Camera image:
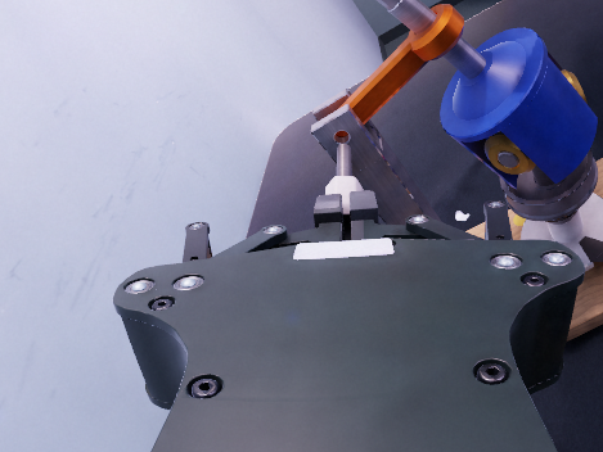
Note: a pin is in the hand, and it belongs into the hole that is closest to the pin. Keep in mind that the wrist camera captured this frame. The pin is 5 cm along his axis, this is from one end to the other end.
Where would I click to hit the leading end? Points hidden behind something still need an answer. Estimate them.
[343, 148]
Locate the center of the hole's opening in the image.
[341, 137]
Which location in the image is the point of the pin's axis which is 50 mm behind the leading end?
[344, 229]
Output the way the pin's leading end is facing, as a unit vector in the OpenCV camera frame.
[0.05, -0.56, 0.83]
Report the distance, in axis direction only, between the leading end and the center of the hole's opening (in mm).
5.1 mm
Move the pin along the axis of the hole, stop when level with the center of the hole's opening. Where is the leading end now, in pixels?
[343, 142]
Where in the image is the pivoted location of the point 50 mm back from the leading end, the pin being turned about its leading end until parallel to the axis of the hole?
[344, 229]
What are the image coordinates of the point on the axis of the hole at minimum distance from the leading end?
[341, 143]
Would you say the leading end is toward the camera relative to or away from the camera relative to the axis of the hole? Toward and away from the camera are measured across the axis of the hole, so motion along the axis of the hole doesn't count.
Away
